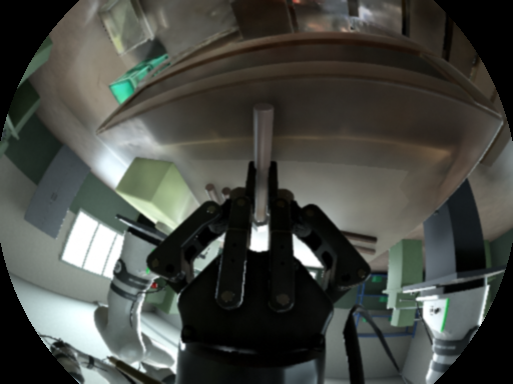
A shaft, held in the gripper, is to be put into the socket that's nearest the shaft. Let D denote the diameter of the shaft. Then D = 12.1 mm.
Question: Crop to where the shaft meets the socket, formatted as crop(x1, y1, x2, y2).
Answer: crop(210, 150, 320, 260)
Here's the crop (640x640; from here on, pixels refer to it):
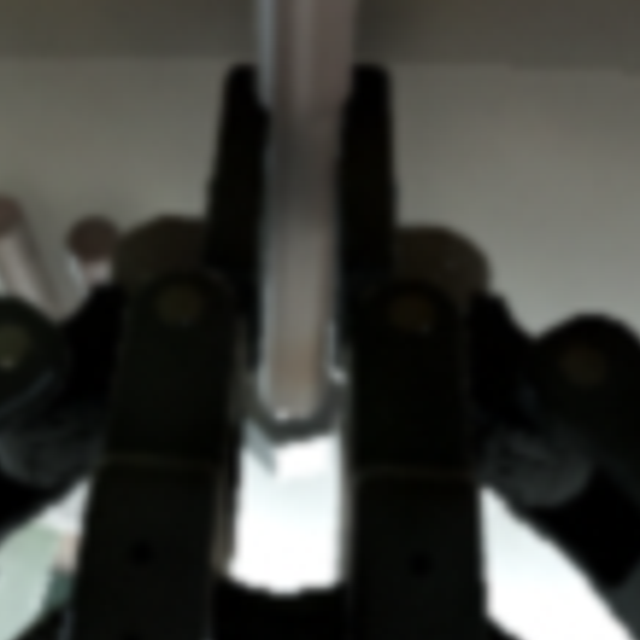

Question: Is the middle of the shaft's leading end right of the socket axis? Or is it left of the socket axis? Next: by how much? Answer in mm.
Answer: right, 0.2 mm

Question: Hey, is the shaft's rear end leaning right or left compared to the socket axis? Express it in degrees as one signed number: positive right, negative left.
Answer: 1

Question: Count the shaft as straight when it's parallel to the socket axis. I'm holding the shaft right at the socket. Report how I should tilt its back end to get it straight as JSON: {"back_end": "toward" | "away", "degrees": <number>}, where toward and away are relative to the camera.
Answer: {"back_end": "toward", "degrees": 10}

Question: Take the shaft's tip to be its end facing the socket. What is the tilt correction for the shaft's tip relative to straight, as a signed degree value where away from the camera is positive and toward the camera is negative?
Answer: +10°

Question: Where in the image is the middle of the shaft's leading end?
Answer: (293,394)

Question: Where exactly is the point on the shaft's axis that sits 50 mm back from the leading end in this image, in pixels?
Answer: (299,219)

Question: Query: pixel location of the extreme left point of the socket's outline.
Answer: (259,397)

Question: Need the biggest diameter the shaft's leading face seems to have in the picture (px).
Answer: 65 px

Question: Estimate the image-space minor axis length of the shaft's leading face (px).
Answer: 54 px

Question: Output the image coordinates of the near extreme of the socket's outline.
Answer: (291,427)

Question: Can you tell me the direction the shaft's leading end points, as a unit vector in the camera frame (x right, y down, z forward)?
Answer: [0.00, 0.64, 0.77]

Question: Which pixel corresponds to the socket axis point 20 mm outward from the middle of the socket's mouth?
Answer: (292,358)

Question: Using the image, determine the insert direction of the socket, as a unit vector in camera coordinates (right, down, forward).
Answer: [0.02, 0.50, 0.87]

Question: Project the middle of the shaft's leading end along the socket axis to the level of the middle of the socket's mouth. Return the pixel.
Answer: (293,415)
